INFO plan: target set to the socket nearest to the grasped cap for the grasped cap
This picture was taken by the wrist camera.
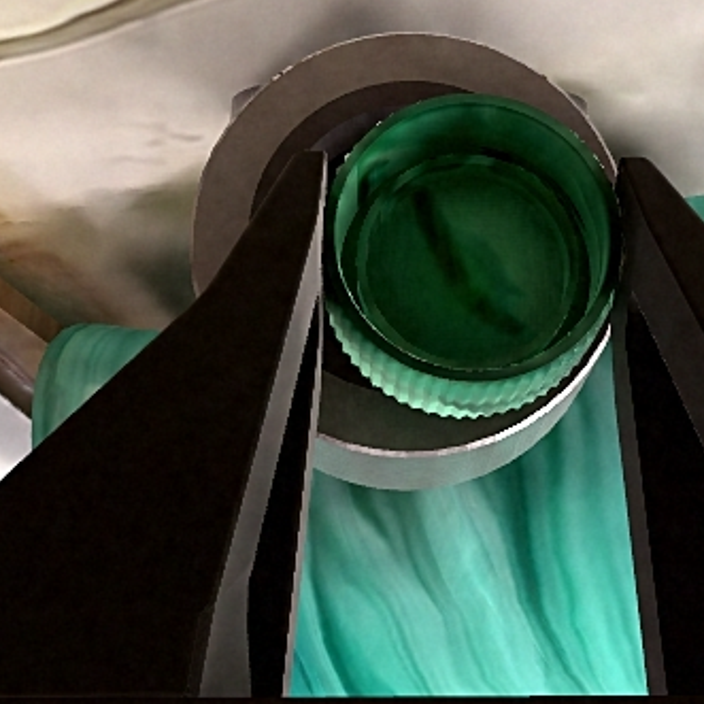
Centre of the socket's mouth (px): (412, 230)
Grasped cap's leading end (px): (464, 277)
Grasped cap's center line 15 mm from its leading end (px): (472, 237)
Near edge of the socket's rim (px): (396, 365)
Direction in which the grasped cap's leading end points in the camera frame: [-0.07, 0.41, 0.91]
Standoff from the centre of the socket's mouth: 13.4 mm
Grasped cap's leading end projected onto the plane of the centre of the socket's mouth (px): (459, 307)
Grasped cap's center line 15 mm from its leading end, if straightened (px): (471, 237)
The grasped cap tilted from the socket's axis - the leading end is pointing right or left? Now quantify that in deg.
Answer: Left, 0.5 degrees
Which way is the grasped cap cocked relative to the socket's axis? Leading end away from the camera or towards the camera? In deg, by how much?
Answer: Away, 0.1 degrees
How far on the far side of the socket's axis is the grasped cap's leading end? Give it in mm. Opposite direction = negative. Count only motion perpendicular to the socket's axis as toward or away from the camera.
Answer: -8.9
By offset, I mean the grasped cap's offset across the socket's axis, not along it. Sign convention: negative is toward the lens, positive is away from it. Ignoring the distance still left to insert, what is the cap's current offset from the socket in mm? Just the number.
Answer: -8.9
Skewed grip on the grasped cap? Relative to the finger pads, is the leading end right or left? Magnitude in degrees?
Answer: Right, 0.1 degrees
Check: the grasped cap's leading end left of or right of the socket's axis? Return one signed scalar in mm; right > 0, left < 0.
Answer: +6.6
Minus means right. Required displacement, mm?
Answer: 6.6 mm
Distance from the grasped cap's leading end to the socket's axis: 11.1 mm
